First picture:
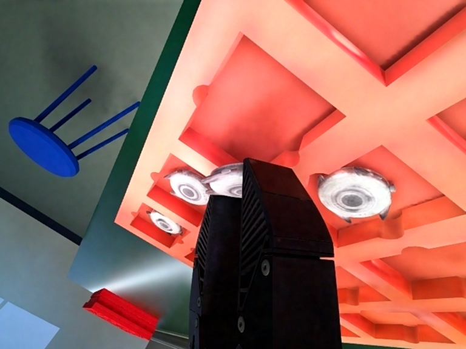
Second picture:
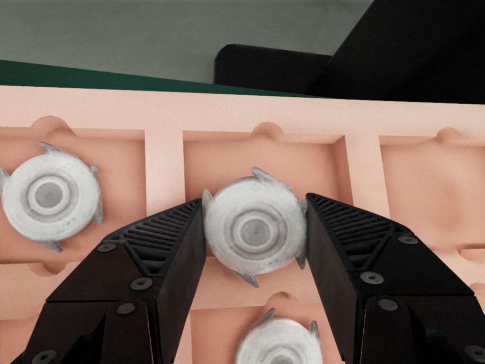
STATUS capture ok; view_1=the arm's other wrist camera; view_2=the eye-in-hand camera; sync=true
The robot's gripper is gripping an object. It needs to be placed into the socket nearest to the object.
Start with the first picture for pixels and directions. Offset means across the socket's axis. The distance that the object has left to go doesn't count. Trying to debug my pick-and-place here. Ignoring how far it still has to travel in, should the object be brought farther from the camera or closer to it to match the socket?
Closer
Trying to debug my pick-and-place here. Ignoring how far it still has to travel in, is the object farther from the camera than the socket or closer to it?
Farther
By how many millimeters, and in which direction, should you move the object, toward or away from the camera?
15 mm toward the camera
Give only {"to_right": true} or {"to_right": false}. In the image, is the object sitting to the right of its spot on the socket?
{"to_right": true}
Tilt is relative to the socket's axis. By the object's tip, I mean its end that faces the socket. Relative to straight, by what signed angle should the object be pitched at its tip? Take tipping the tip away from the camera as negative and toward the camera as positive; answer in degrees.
-17.2°
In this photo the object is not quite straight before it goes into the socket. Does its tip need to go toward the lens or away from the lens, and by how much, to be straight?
Away from the lens, 17.2°
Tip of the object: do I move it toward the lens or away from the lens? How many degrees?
Away from the lens, 17.2°
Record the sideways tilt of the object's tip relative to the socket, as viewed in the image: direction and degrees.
Left, 24.8°
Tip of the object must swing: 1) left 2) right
2
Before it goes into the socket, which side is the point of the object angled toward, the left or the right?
It's angled toward the left.
